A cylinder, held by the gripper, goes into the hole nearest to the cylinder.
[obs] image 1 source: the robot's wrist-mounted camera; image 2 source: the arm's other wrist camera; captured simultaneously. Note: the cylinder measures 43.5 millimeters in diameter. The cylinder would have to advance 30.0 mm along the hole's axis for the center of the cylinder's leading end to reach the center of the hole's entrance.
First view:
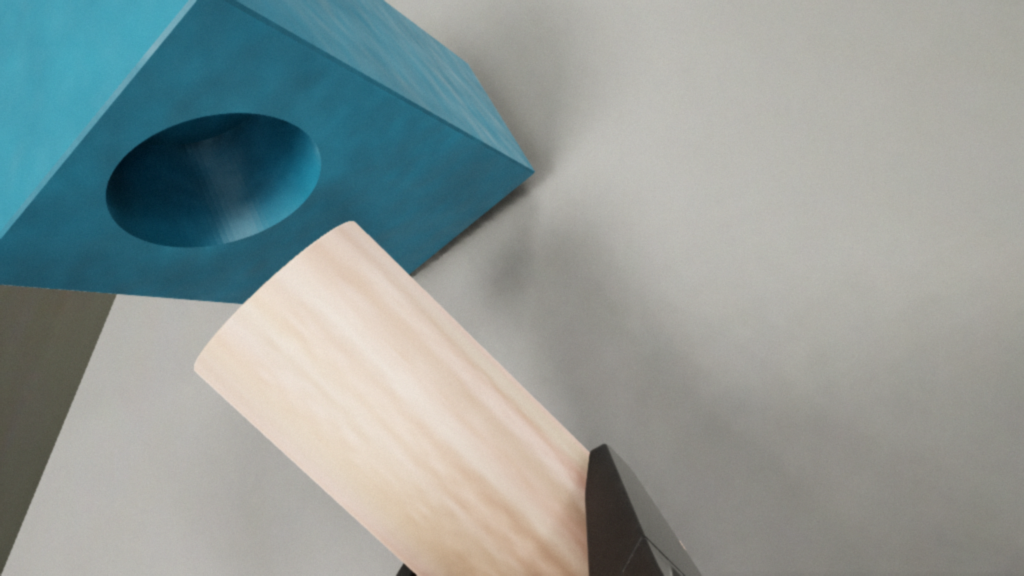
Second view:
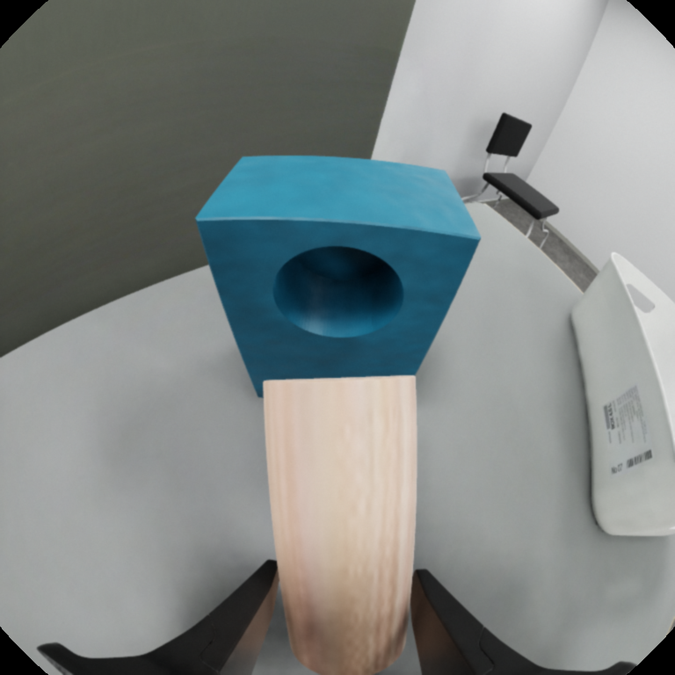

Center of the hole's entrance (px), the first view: (222, 186)
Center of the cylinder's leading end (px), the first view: (278, 293)
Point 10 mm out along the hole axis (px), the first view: (236, 222)
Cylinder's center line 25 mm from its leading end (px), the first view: (365, 376)
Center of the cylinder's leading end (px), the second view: (339, 378)
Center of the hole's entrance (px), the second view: (337, 298)
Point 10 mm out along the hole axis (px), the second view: (336, 321)
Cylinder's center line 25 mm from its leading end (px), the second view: (342, 462)
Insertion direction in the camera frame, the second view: [0.05, -0.81, 0.59]
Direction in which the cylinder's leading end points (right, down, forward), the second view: [-0.03, -0.99, 0.12]
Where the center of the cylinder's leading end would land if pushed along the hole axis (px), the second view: (343, 301)
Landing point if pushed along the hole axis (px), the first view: (232, 182)
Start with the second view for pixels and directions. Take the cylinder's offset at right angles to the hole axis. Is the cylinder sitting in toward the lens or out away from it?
out
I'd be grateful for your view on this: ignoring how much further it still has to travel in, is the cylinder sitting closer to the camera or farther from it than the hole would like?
farther
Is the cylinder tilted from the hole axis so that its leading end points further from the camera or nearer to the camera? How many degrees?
29° nearer
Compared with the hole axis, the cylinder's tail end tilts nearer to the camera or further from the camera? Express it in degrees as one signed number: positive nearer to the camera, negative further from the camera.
-29
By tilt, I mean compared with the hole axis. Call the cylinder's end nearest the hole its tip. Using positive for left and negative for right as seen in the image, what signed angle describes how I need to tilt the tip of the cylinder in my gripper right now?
-5°
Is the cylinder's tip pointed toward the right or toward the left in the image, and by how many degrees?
Toward the left, 5°
